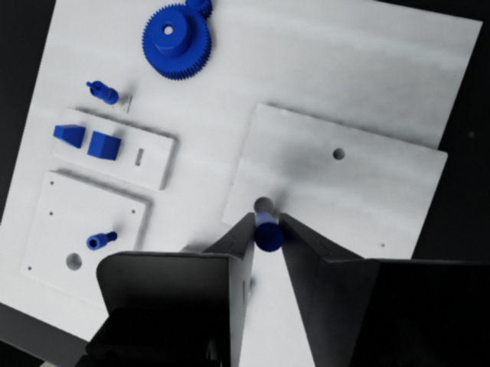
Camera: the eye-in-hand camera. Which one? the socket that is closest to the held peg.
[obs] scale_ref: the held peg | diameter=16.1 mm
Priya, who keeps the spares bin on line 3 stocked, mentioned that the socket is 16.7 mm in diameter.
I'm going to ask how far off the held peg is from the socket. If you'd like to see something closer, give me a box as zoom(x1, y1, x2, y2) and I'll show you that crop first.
zoom(220, 190, 320, 290)
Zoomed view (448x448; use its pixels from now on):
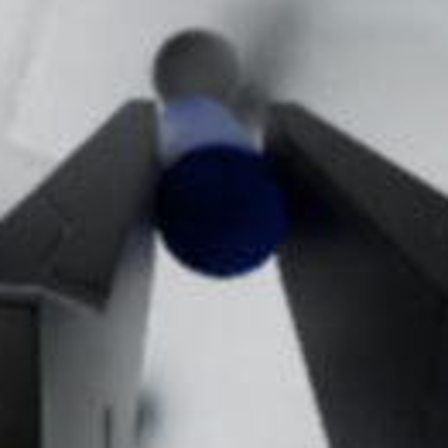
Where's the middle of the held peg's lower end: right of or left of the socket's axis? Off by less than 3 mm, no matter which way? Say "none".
none
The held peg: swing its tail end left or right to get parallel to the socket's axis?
Left
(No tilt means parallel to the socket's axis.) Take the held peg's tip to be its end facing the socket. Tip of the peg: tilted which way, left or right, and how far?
3° to the left
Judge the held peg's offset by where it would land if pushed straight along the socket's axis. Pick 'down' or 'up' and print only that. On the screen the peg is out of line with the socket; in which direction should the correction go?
up
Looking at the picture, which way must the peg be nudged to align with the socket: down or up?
Up
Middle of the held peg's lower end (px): (194, 139)
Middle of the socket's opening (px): (197, 74)
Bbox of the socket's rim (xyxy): [152, 29, 243, 119]
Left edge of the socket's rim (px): (152, 73)
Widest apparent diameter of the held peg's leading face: 89 px
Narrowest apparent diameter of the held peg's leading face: 87 px
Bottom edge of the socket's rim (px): (197, 120)
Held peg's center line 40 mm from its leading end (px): (214, 193)
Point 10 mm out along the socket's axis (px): (198, 83)
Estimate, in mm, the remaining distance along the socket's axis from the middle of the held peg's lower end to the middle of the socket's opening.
Hard to tell from nearly end-on: probably 0 to 14 mm. A look from the side would settle it.
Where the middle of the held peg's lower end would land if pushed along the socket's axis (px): (194, 137)
